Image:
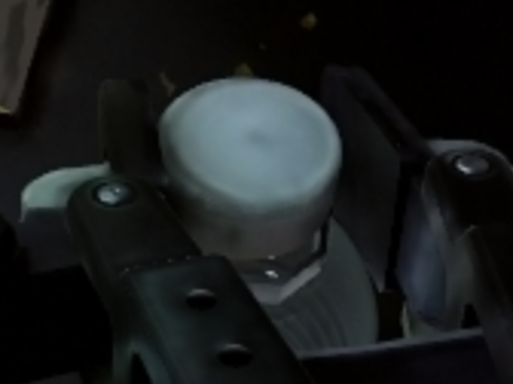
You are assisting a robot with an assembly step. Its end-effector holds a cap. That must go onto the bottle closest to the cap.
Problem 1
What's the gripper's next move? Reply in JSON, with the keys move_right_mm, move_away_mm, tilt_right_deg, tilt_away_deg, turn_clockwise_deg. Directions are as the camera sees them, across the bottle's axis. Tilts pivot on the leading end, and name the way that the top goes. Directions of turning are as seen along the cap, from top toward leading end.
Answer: {"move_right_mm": 4.0, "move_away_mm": -3.1, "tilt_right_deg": 1, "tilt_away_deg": -13, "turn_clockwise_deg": 0}
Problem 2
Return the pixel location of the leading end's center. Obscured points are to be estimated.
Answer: [241, 188]
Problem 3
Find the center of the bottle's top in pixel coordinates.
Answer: [260, 219]
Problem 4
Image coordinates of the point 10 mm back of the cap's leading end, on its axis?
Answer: [247, 146]
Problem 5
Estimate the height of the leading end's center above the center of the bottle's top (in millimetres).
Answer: 3.6 mm
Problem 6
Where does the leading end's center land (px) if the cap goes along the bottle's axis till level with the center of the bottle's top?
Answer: [240, 198]
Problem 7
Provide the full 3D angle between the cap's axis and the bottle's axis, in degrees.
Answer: 13°
